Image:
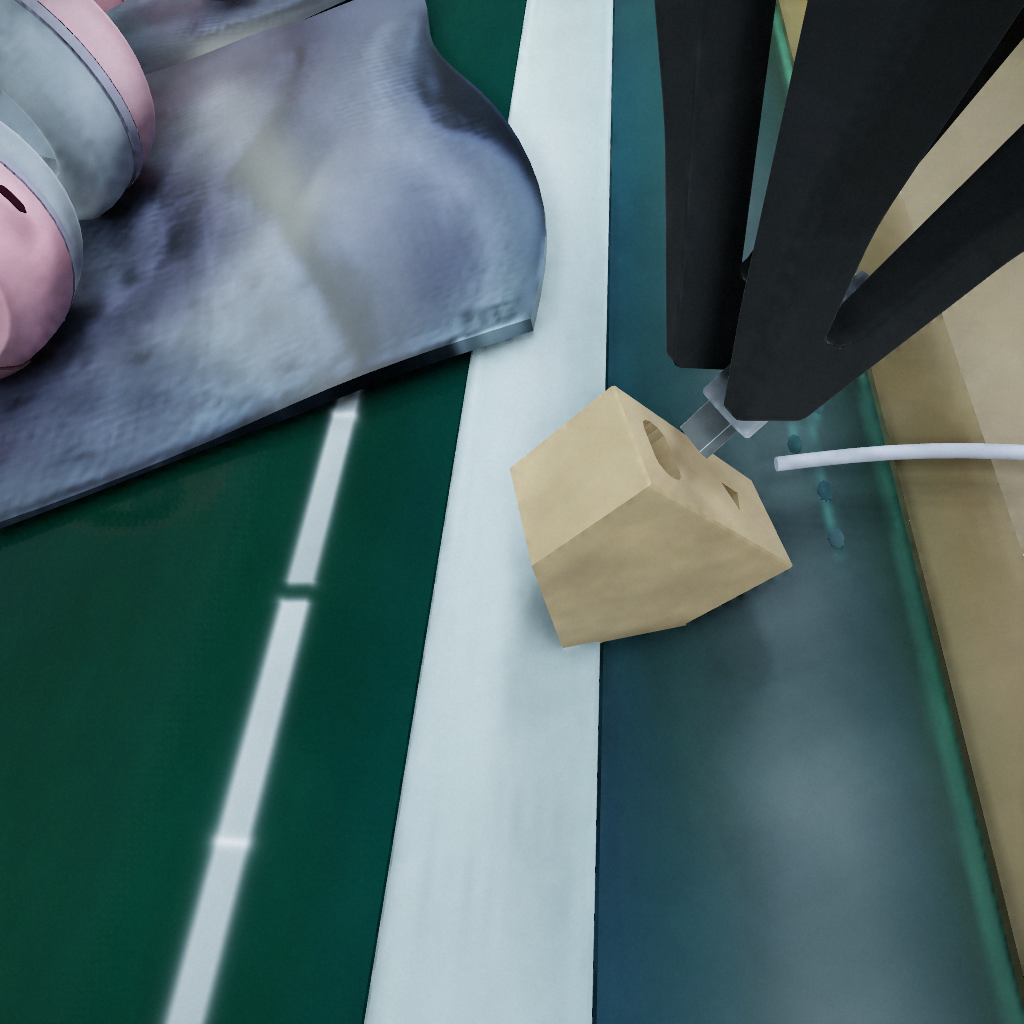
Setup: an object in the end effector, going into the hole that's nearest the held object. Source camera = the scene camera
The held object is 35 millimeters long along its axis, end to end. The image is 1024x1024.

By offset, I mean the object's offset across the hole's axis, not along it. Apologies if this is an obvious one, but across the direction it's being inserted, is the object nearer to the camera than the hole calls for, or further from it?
nearer
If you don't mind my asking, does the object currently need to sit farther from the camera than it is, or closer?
farther
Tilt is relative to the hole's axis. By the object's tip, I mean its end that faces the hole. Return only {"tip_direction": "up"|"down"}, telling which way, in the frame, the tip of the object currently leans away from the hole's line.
{"tip_direction": "down"}
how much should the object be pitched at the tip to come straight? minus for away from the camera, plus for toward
-9.2°
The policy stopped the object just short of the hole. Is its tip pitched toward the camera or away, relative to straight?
Its tip is pitched toward the camera.
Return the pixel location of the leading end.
(693, 442)
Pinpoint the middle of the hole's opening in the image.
(661, 449)
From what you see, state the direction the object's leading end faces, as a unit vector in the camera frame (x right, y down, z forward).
[-0.66, 0.66, 0.36]
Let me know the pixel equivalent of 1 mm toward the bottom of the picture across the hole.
5.8
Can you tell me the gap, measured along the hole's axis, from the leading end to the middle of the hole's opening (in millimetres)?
5.7 mm
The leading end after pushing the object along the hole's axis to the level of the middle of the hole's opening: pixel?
(665, 461)
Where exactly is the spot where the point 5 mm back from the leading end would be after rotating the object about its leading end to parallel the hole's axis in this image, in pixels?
(718, 425)
